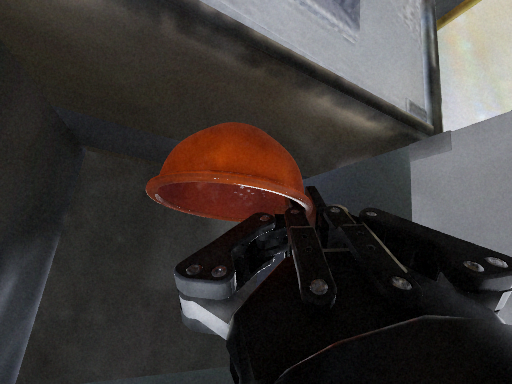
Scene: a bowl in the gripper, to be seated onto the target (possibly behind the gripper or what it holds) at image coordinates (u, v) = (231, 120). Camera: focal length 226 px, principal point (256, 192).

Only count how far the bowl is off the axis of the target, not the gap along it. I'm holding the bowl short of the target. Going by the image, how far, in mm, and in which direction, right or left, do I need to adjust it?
9.1 mm, left
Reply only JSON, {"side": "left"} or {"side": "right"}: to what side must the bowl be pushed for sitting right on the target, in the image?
{"side": "left"}
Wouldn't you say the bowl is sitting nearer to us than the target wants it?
Yes
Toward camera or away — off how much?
8.3 mm toward the camera.
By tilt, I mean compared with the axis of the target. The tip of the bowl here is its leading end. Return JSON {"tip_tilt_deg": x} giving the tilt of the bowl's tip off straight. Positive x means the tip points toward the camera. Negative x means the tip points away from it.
{"tip_tilt_deg": -5}
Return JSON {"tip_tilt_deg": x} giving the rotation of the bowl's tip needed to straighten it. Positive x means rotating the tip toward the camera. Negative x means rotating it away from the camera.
{"tip_tilt_deg": 5}
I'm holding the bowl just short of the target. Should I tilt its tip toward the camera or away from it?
Toward the camera.
